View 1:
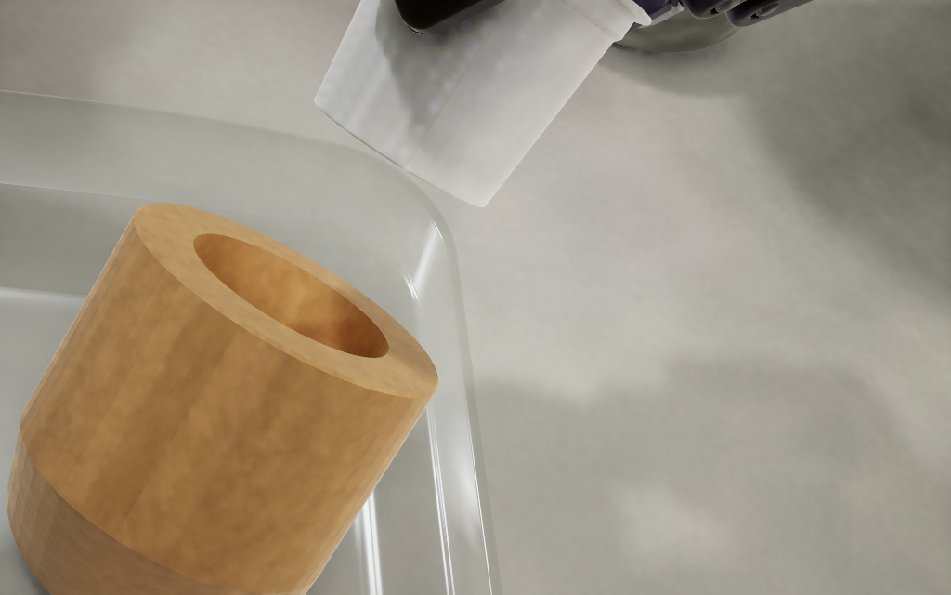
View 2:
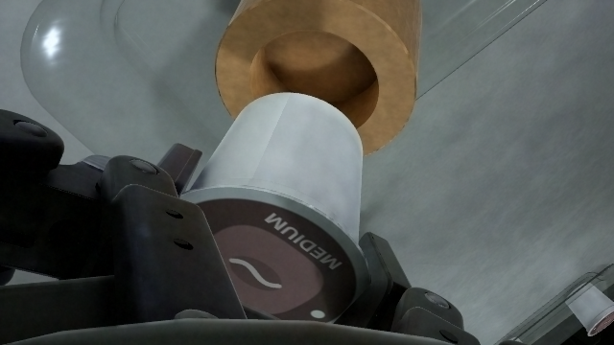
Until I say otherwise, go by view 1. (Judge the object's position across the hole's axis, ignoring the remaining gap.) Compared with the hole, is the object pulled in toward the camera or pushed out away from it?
Pulled in

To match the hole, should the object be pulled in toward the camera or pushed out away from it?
Pushed out

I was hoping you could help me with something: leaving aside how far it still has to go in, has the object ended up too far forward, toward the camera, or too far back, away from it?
forward

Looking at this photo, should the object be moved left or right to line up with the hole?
It should be moved left.
